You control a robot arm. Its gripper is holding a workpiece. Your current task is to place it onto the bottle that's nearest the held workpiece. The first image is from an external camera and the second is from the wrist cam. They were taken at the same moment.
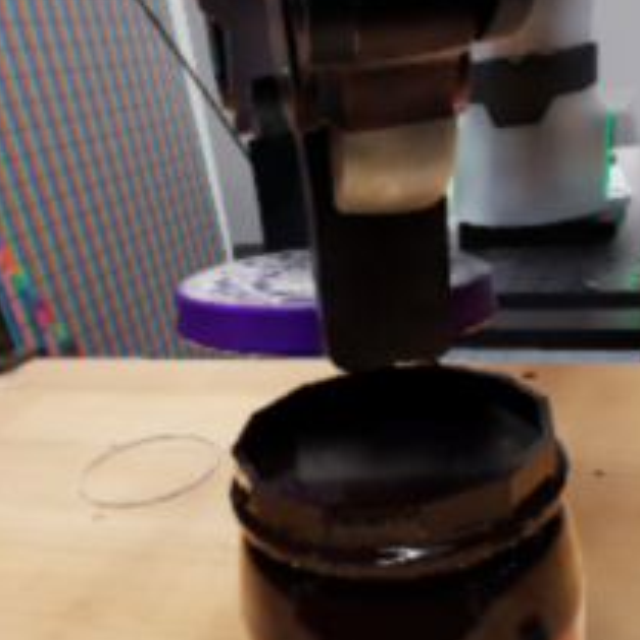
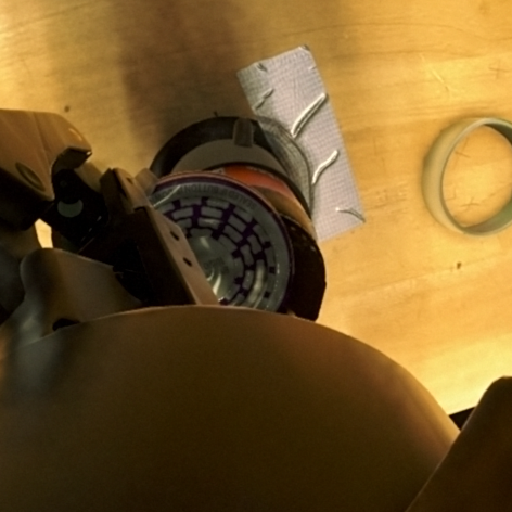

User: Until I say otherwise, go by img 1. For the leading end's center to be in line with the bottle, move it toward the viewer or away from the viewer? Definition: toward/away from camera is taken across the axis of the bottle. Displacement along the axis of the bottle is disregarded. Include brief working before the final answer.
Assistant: Img 1: leading end at (335, 314), bottle at (389, 423)
Img 2: leading end at (197, 265), bottle at (252, 295)
Let g be the gap along the axis, d the offset away from img 1's camera, and s the offset to the right in img 1
s ≈ -7.9 mm
In img 1 it looks 24.4 mm out along the axis: 0.9 g + 0.44 d + 0.01 s = 24.4
In img 2 it looks -14.8 mm out along the axis: 0.47 g - 0.84 d - 0.27 s = -14.8
Solving: g = 13.6 mm, d = 27.8 mm
=> Toward

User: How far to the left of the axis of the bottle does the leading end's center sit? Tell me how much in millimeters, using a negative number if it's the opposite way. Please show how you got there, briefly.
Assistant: Leading end at (335, 314), bottle at (389, 423)
Gap along the axis ≈ 13.8 mm
Pushed straight on, it lands at (344, 374)
Its miss has a component of 38.7 px to the left
Scale that way ≈ 4.9 px/mm
Offset = 38.7 / 4.9 = 7.9 mm
=> 7.9

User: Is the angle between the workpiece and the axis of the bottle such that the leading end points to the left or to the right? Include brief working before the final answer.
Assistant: Leading end at (335, 314)
10 mm back along its center line: (332, 266)
If it were straight, that would be at (329, 267)
The difference has a component of 3.6 px to the right
At about 4.85 px/mm, that's 3.6 / 4.85 = 0.7 mm
Its rear end leans asin(0.7 / 10) = 4° that way, so its leading end points to the left
=> Left

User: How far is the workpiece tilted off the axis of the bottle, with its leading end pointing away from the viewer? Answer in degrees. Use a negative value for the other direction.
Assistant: -5

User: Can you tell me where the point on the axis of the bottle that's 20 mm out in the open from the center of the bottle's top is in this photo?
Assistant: (378, 321)

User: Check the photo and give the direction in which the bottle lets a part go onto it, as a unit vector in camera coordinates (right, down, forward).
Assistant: [0.13, 0.87, 0.48]

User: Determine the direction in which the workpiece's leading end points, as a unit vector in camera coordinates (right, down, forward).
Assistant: [0.06, 0.91, 0.40]

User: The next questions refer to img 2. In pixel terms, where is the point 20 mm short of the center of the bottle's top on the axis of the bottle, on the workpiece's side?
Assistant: (258, 320)

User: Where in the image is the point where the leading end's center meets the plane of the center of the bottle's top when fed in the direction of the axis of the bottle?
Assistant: (197, 250)

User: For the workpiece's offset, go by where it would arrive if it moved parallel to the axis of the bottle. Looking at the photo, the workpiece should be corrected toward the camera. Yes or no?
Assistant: No

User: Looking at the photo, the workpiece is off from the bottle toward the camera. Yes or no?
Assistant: Yes
